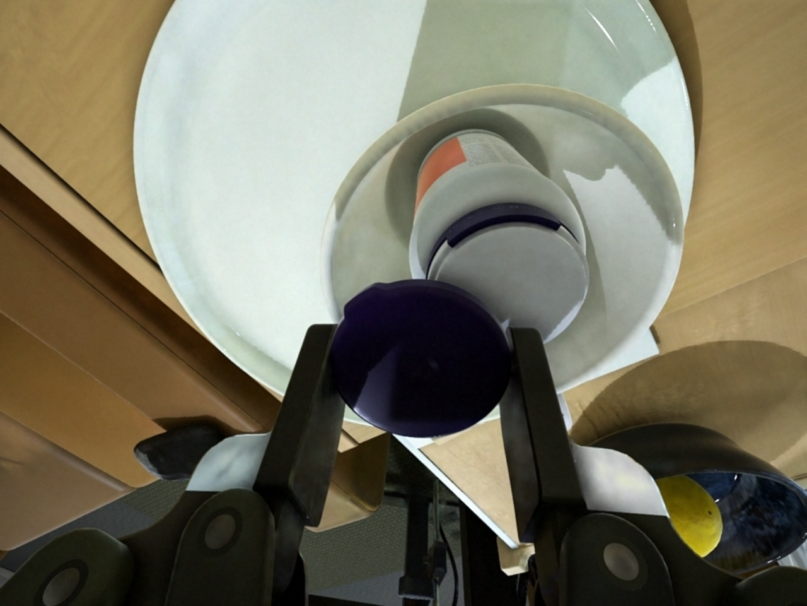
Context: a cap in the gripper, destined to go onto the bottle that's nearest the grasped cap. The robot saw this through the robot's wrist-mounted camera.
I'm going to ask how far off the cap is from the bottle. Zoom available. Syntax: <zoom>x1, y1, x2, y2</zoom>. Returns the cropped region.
<zoom>150, 146, 610, 606</zoom>
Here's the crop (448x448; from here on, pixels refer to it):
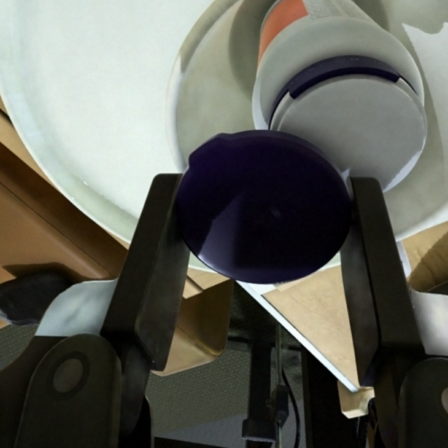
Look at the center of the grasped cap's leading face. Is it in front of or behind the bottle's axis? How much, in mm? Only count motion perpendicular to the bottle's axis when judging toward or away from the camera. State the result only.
Behind, 4.2 mm
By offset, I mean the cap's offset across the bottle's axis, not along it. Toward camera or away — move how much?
4.2 mm toward the camera.
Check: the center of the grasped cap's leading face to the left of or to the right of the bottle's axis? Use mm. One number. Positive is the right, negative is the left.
-21.8
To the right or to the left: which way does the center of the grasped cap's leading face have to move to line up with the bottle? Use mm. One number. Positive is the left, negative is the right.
-21.8
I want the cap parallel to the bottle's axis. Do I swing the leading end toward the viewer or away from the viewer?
Toward
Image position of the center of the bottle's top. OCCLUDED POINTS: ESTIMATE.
[348, 148]
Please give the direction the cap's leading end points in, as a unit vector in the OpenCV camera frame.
[0.08, -0.43, 0.90]
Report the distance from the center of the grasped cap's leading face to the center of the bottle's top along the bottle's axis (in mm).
13.1 mm
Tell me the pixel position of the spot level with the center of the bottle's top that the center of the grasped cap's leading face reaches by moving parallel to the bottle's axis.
[262, 172]
